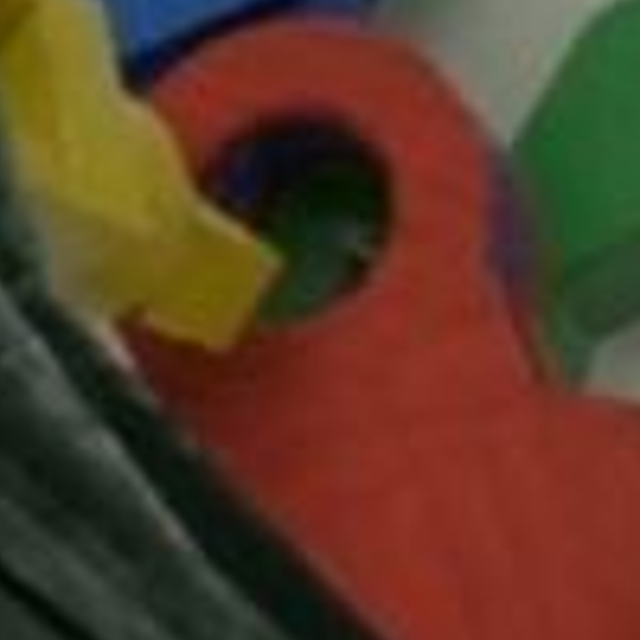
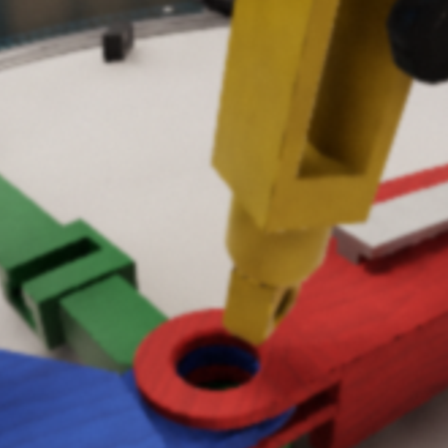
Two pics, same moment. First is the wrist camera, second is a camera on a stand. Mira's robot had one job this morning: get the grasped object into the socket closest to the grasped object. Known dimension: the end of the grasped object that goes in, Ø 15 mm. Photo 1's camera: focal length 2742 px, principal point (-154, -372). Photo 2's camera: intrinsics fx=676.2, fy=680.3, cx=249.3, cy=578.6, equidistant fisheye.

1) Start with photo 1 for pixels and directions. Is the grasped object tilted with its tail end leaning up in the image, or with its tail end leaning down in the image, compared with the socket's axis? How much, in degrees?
Down, 6°
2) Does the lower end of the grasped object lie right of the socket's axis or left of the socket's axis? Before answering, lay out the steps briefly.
Leading end at (202, 262), socket at (283, 212)
Gap along the axis ≈ 10.3 mm
Pushed straight in, it lands at (249, 304)
Its miss has a component of 42.4 px left
Scale that way ≈ 11.39 px/mm
Offset = 42.4 / 11.39 = 3.7 mm
Final answer: Left
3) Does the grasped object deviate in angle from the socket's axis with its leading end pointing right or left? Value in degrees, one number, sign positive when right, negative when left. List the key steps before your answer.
Leading end at (202, 262)
20 mm back along its center line: (78, 206)
If it were straight, that would be at (101, 174)
The difference has a component of 26.6 px left
At about 12.38 px/mm, that's 26.6 / 12.38 = 2.1 mm
Its tail end leans asin(2.1 / 20) = 6° that way, so its leading end points right
Final answer: 6
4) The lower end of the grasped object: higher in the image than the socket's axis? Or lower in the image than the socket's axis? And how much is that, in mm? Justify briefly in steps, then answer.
Leading end at (202, 262), socket at (283, 212)
Gap along the axis ≈ 10.3 mm
Pushed straight in, it lands at (249, 304)
Its miss has a component of 84.7 px down in the image
Scale that way ≈ 11.38 px/mm
Offset = 84.7 / 11.38 = 7.4 mm
Final answer: Lower, 7.4 mm
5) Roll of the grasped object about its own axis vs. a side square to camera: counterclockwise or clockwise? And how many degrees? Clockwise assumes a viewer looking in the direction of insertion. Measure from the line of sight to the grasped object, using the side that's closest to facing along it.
Clockwise, 12°
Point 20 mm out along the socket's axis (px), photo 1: (192, 124)
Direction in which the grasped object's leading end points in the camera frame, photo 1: [0.56, 0.38, 0.73]
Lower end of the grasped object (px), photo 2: (257, 323)
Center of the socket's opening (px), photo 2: (217, 358)
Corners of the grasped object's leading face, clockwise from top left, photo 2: (256, 299), (288, 313), (258, 350), (224, 334)
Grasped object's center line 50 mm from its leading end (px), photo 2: (309, 94)
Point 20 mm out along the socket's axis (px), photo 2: (215, 280)
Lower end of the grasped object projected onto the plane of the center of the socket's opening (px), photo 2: (256, 362)
